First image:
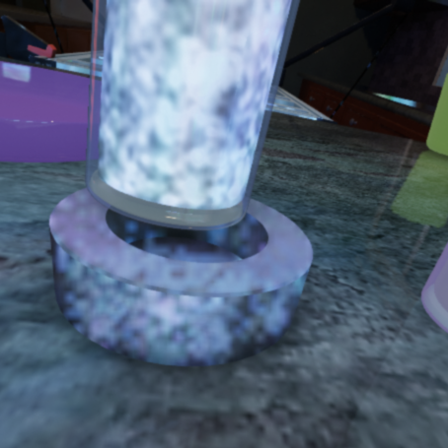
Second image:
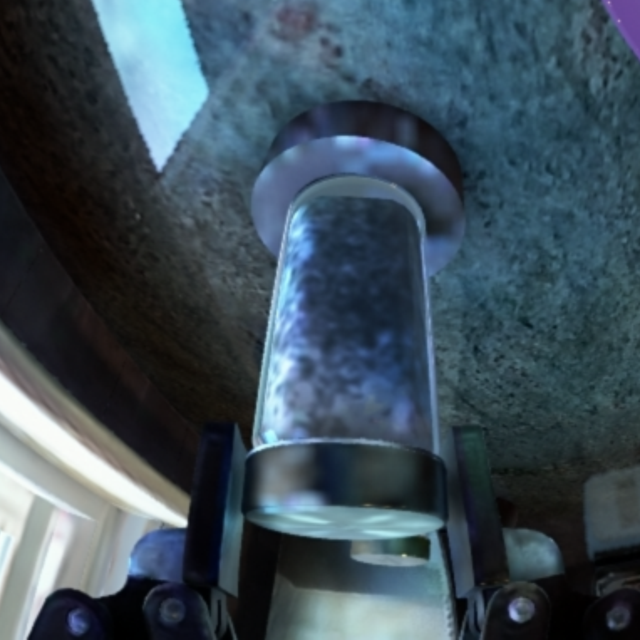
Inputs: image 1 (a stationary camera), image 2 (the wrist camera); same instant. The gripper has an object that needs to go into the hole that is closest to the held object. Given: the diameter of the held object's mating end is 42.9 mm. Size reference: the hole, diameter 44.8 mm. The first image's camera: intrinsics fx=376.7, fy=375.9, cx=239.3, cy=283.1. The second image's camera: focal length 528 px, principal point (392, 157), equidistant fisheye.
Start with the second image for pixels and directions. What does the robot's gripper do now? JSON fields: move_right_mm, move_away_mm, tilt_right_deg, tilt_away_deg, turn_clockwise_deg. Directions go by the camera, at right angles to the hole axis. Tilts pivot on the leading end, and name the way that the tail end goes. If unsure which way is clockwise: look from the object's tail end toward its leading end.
{"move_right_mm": 0.4, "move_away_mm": 6.7, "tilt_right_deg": -5, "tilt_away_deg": -2, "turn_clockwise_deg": 0}
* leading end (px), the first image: (168, 203)
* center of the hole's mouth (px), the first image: (190, 222)
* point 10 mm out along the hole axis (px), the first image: (194, 187)
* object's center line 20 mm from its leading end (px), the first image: (180, 126)
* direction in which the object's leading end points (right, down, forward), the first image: [-0.23, 0.86, 0.45]
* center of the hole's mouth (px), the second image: (355, 226)
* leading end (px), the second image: (355, 220)
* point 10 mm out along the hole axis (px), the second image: (352, 248)
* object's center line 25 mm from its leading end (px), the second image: (352, 285)
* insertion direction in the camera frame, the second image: [0.07, -0.61, 0.79]
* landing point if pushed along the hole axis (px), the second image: (357, 211)
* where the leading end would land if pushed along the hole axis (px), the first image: (167, 216)
